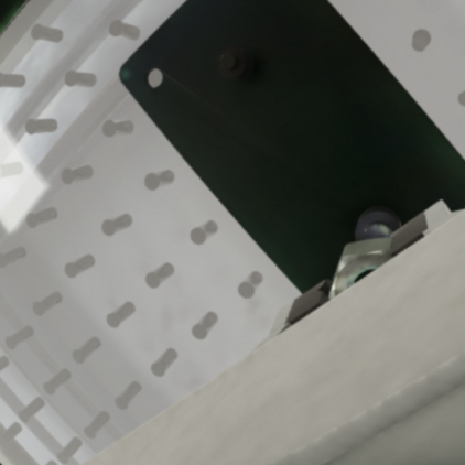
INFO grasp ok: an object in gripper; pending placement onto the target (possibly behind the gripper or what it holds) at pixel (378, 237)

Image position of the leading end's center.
(375, 275)
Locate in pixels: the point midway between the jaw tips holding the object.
(379, 278)
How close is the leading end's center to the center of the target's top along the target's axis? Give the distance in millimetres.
Hard to tell from nearly end-on: roughly 23 to 41 mm. A side view would help.
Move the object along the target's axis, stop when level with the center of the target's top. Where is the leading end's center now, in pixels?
(378, 245)
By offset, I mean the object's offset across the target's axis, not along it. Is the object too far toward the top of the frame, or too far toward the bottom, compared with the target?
Too far toward the bottom
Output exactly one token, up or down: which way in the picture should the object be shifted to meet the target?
up
